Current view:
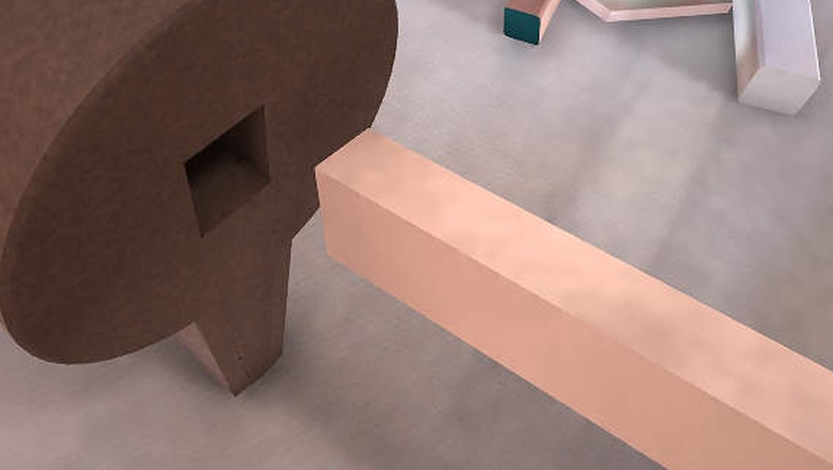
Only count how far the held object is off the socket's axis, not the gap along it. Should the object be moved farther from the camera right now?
No
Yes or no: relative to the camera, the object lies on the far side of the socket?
Yes
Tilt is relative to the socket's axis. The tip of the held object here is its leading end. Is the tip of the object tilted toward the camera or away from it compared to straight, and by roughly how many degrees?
Away from the camera, 13°
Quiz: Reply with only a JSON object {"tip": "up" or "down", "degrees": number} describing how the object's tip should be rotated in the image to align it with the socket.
{"tip": "up", "degrees": 8}
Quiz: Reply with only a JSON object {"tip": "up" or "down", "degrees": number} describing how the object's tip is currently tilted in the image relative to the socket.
{"tip": "down", "degrees": 8}
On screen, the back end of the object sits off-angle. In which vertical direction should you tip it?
Down
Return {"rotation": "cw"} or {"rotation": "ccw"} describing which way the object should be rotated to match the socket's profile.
{"rotation": "ccw"}
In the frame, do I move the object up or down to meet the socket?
down
